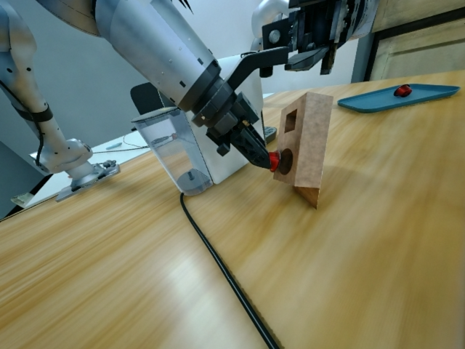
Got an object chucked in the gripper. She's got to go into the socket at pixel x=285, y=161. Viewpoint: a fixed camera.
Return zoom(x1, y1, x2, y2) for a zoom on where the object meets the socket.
zoom(220, 110, 320, 210)
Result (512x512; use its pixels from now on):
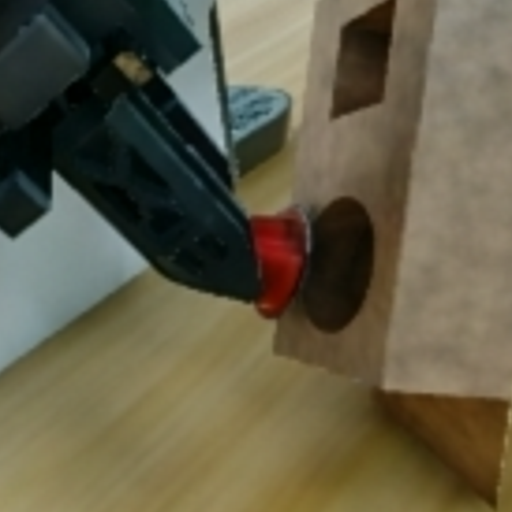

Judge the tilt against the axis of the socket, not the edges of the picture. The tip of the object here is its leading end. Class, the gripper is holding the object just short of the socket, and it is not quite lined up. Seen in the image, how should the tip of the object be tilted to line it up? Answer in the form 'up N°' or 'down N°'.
up 6°
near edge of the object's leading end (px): (312, 266)
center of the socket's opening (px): (334, 265)
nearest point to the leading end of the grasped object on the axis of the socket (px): (322, 264)
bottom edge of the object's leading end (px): (269, 321)
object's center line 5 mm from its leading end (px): (268, 260)
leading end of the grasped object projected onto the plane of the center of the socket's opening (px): (294, 264)
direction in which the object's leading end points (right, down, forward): [0.97, 0.17, 0.17]
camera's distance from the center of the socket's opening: 21.8 cm

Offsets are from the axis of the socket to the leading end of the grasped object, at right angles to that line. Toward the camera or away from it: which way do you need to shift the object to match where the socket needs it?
Toward

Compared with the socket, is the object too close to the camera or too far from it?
Too far
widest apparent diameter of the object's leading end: 119 px
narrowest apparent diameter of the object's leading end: 53 px
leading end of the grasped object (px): (283, 263)
